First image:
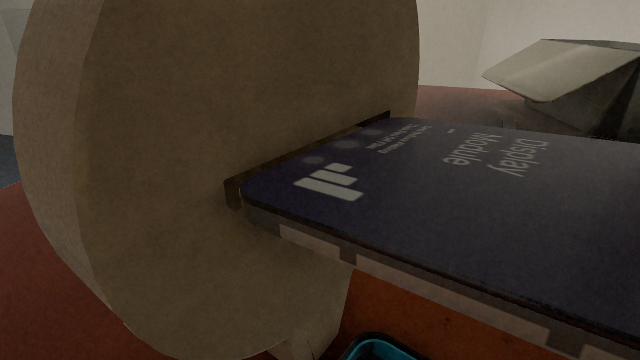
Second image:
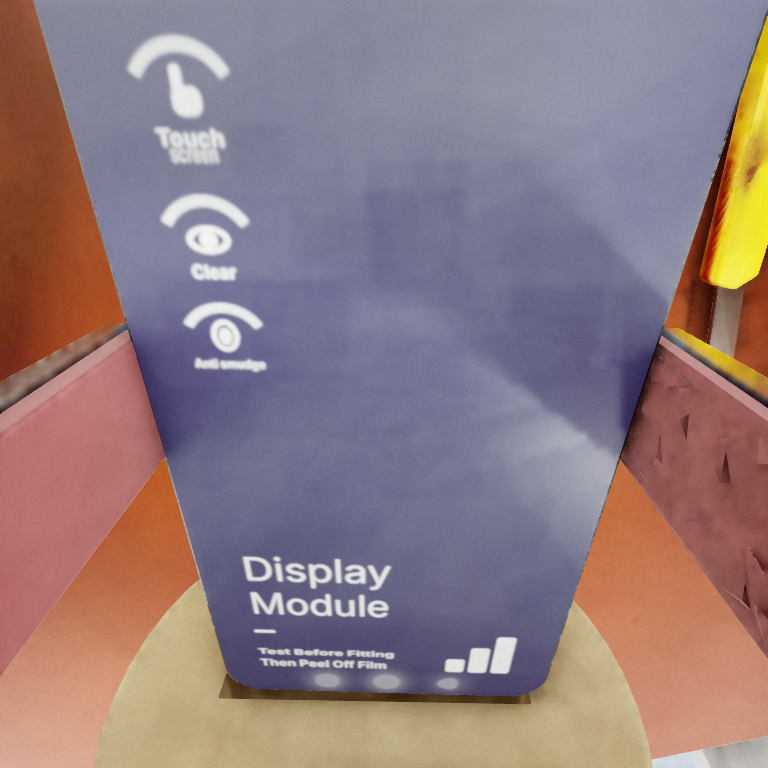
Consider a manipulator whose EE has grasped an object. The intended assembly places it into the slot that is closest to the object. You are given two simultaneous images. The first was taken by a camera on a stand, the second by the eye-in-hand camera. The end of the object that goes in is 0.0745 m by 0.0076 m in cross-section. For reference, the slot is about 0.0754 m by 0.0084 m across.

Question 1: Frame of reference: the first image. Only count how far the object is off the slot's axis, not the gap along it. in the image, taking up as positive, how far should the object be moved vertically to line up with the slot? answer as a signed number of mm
+1 mm
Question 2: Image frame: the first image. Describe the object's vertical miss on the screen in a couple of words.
Too far down
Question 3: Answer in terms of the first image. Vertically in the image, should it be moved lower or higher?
Higher
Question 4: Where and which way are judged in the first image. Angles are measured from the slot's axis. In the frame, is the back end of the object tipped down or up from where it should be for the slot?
up
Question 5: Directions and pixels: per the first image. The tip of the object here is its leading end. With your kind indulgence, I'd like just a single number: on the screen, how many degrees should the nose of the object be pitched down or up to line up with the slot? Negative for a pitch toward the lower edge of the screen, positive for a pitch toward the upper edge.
+4°
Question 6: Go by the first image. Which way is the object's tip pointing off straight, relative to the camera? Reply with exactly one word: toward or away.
away
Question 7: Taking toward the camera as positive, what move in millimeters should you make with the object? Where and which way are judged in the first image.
-2 mm
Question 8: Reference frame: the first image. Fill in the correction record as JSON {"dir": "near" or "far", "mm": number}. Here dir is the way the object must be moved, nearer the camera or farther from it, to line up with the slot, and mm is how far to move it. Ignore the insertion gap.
{"dir": "far", "mm": 2}
